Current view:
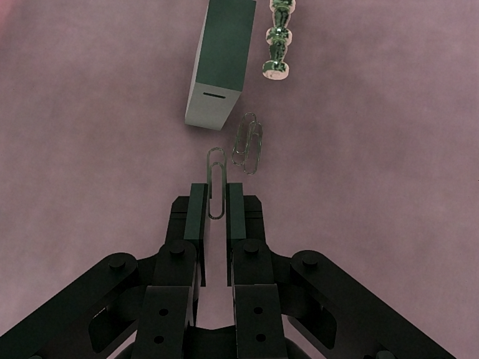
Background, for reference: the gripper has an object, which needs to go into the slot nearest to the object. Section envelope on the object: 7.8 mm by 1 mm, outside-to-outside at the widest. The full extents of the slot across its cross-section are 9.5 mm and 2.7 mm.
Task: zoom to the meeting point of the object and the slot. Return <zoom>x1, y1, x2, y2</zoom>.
<zoom>90, 40, 310, 260</zoom>
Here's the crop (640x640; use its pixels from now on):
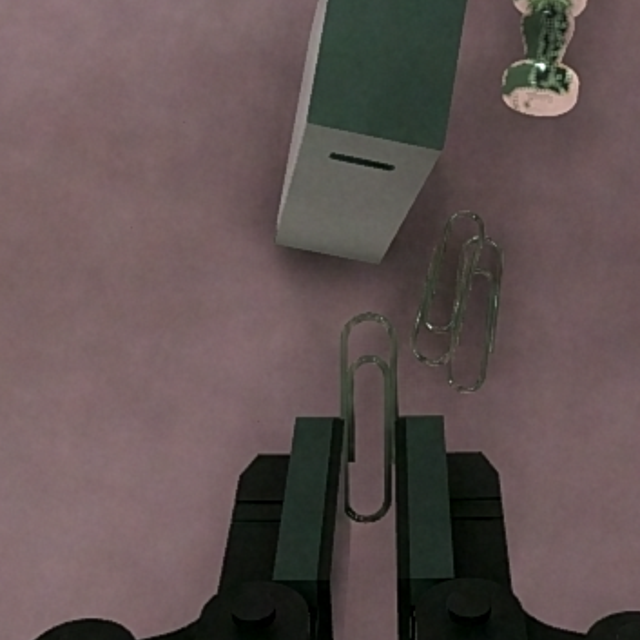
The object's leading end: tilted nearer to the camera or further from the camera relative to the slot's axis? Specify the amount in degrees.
3° nearer
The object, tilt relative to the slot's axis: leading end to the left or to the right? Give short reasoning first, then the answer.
Leading end at [368, 312]
20 mm back along its center line: [369, 460]
If it were straight, that would be at [345, 457]
The difference has a component of 24.5 px to the right
At about 7.53 px/mm, that's 24.5 / 7.53 = 3.3 mm
Its back end leans asin(3.3 / 20) = 9° that way, so its leading end points to the left
So: left
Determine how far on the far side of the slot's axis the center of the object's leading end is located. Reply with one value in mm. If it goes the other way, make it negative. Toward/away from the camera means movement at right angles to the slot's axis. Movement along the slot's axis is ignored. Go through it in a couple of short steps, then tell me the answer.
Leading end at [368, 312], slot at [362, 162]
Gap along the axis ≈ 22.6 mm
Pushed straight in, it lands at [394, 155]
Its miss has a component of 11.8 px nearer to the camera
Scale that way ≈ 2.49 px/mm
Offset = 11.8 / 2.49 = 4.7 mm
So: -4.7
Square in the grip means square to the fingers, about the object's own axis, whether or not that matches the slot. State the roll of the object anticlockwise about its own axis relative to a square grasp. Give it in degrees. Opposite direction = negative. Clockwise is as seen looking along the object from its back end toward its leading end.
5
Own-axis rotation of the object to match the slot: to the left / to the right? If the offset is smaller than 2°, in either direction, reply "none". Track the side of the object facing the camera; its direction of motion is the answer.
right
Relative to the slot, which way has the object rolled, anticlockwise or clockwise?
anticlockwise
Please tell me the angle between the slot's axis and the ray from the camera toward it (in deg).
70
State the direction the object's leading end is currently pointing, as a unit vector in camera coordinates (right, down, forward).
[-0.01, -0.99, 0.13]
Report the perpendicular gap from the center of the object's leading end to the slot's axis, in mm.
6.4
